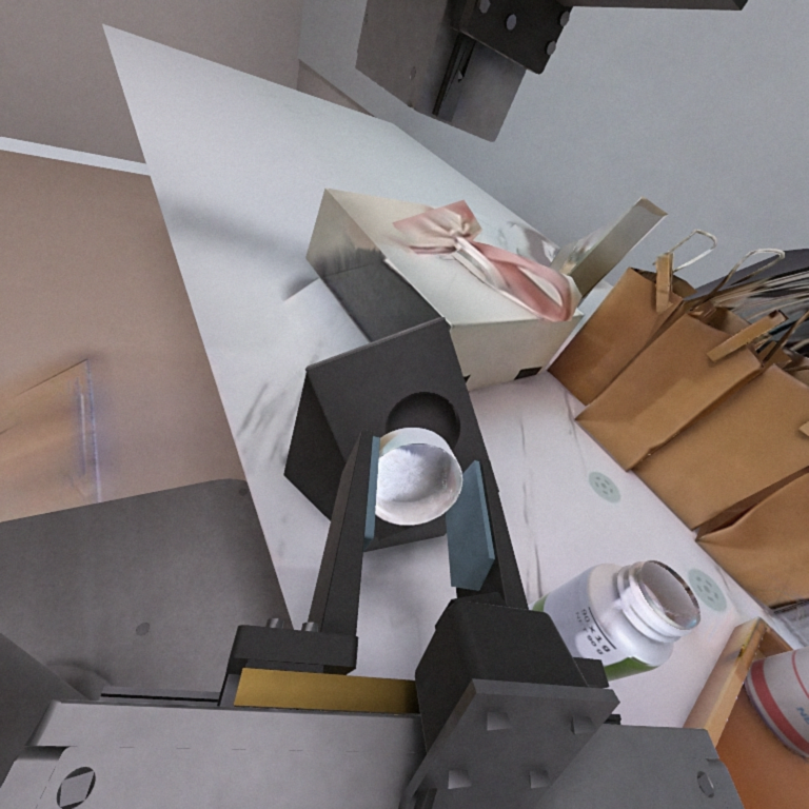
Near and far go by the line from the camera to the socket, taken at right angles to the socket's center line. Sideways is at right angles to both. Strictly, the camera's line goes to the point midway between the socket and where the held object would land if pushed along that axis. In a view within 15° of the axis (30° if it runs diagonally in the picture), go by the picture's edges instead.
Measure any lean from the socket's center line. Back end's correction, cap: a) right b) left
a
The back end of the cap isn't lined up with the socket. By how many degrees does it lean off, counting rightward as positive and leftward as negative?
-7°
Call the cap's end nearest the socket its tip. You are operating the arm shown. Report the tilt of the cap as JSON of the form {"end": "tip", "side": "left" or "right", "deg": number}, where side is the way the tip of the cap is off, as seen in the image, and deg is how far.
{"end": "tip", "side": "right", "deg": 7}
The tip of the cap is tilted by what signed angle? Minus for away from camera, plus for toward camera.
+11°
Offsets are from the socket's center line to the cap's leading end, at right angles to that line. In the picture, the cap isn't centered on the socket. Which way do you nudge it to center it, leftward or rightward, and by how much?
Rightward, 14 mm
